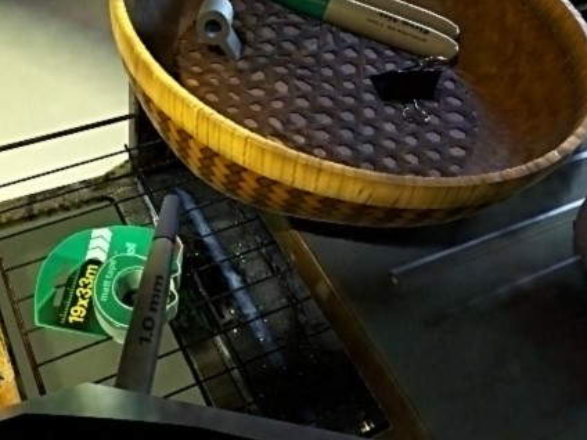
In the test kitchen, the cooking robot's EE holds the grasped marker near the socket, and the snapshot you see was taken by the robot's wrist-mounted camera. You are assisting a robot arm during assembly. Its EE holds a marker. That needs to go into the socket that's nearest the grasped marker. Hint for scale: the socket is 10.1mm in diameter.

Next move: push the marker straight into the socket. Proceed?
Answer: Yes. It's lined up and straight, so push it straight in.

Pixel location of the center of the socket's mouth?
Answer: (212, 28)

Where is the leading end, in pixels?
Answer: (172, 199)

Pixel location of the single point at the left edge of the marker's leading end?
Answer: (164, 197)

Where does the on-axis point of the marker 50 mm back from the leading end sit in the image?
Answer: (152, 296)

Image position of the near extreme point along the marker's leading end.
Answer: (174, 194)

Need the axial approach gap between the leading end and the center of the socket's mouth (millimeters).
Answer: 132.2 mm

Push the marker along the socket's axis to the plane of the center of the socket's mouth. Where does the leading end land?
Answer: (213, 29)
